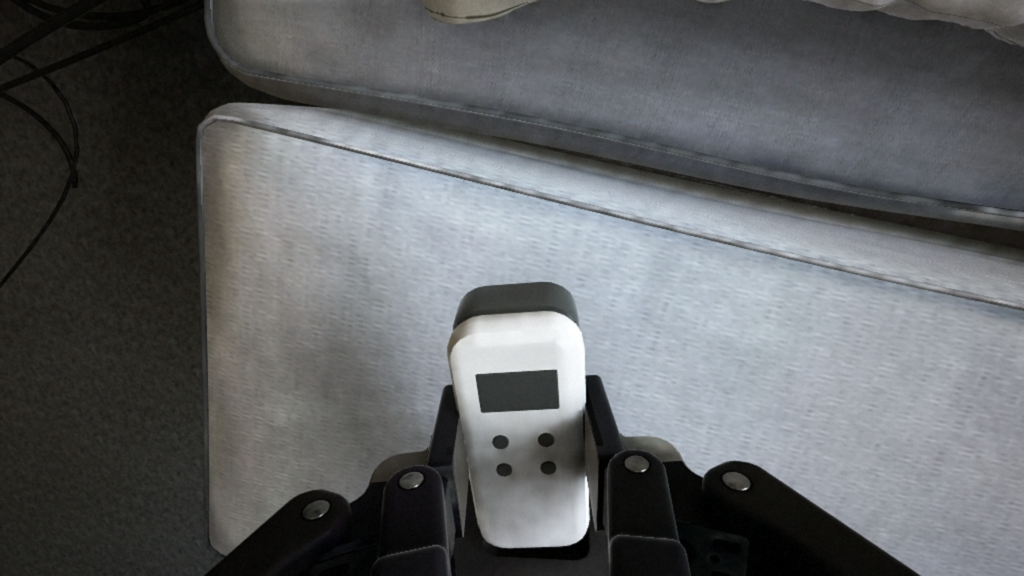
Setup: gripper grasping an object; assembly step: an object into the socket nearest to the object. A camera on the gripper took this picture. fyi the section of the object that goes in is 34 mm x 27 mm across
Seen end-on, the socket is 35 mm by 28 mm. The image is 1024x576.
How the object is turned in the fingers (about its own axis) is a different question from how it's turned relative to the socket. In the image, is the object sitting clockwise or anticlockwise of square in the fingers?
clockwise
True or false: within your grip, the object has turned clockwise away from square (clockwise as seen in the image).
True
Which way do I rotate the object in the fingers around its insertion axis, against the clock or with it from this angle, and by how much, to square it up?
Against the clock, 2.6°
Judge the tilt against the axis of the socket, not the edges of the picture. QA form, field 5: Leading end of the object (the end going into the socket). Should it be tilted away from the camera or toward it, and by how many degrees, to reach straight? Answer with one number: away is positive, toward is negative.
4.9°
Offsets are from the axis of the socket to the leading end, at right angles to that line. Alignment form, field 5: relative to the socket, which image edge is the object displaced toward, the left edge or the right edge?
Left edge
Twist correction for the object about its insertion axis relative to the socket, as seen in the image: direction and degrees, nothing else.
clockwise 4.6°
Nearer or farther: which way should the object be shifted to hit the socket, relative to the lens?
Farther
